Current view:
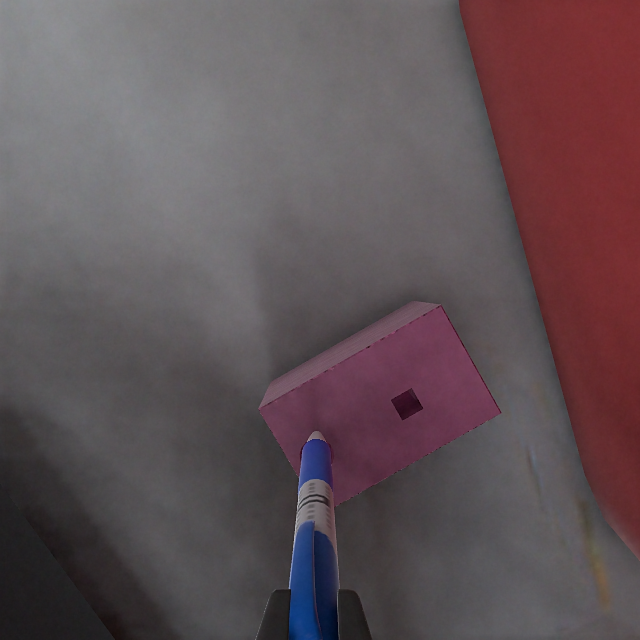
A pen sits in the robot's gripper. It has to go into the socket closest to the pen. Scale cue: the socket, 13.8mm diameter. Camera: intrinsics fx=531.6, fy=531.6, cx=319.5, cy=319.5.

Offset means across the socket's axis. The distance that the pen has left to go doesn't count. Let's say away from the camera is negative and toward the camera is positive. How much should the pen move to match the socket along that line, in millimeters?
-9 mm

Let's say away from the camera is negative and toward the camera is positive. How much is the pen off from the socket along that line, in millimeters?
+9 mm

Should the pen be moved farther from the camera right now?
Yes
